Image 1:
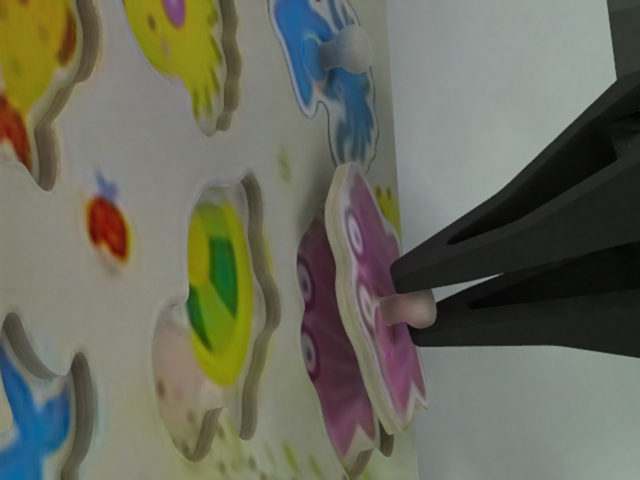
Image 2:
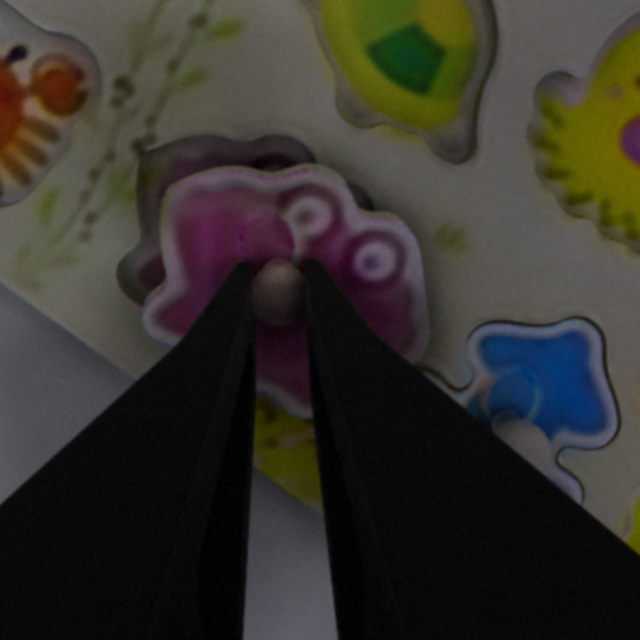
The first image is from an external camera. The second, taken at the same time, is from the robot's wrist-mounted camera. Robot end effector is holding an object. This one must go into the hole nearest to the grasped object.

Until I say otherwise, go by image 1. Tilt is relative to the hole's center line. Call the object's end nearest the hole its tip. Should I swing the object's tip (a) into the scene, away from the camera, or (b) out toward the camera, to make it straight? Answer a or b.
a

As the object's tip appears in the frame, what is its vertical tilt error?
Tip tilted down

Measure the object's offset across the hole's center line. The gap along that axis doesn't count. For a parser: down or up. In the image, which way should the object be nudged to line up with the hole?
down

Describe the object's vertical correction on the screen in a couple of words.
Move it down

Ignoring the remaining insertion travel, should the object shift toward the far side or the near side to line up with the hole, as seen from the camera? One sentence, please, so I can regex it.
It should shift toward the near side.
